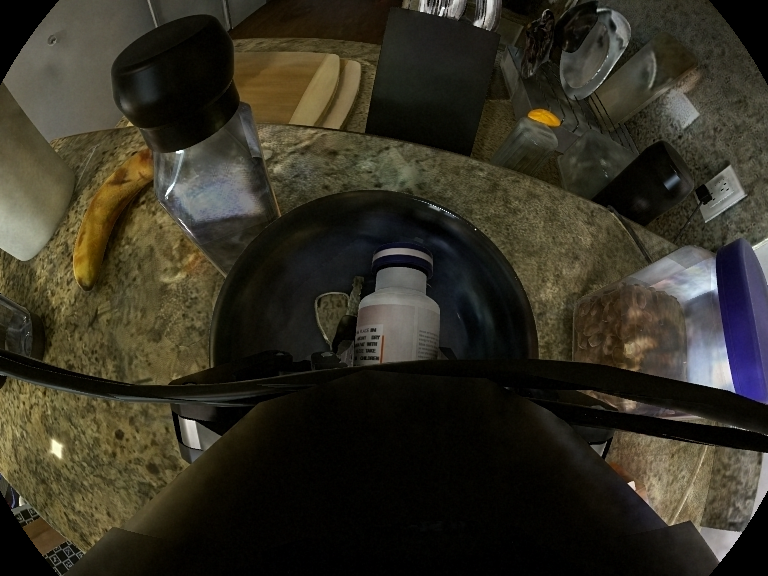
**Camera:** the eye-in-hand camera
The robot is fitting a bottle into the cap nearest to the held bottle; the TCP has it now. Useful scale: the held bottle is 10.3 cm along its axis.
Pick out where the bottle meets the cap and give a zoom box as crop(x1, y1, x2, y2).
crop(340, 230, 490, 380)
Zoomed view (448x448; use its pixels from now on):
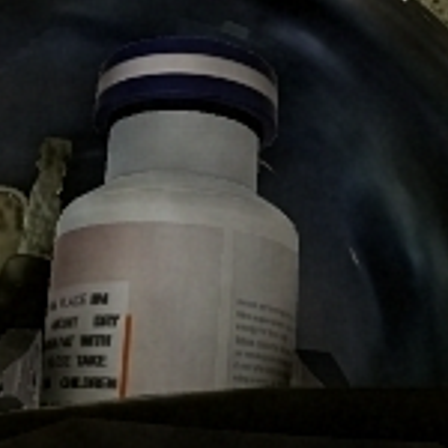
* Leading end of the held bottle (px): (183, 139)
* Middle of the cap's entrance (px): (185, 131)
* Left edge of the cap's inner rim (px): (103, 126)
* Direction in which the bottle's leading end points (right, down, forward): [0.08, -0.94, 0.32]
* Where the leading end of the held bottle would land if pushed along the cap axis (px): (184, 128)

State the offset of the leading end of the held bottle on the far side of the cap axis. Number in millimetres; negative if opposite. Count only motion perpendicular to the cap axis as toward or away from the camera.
-1.6

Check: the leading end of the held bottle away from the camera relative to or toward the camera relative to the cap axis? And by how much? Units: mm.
Toward, 1.6 mm
